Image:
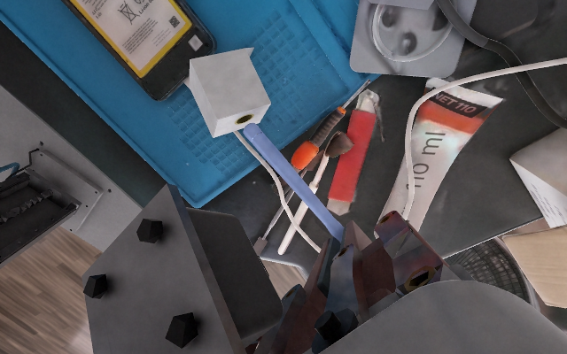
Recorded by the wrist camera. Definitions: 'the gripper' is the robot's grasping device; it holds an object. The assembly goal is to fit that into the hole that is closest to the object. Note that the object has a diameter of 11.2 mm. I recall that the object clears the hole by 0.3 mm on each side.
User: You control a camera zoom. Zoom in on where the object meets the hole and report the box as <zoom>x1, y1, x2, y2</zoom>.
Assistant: <zoom>200, 80, 300, 180</zoom>
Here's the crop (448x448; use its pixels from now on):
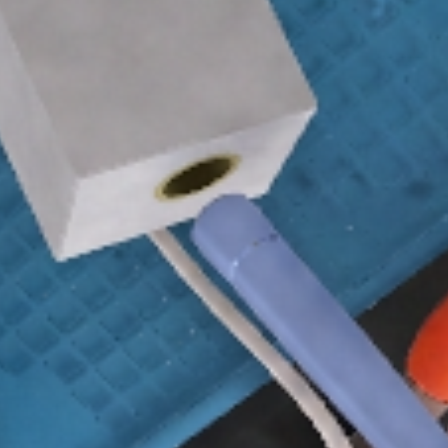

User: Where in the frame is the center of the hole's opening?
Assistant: (197, 177)

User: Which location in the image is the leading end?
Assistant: (216, 214)

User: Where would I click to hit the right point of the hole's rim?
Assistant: (232, 161)

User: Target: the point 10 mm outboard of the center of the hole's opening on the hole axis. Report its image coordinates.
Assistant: (224, 235)

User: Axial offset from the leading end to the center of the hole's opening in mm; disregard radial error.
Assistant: 6.5 mm

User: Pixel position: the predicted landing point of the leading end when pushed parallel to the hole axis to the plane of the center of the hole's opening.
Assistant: (198, 177)

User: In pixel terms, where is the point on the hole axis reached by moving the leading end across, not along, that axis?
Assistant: (215, 215)

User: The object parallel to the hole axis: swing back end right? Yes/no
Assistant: No

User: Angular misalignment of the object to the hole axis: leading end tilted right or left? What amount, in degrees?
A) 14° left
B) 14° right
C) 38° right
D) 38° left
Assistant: A

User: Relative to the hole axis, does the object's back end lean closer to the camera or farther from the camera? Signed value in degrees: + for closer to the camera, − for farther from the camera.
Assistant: 14

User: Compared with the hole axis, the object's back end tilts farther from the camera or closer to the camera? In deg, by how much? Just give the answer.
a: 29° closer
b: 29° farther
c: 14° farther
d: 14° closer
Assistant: d
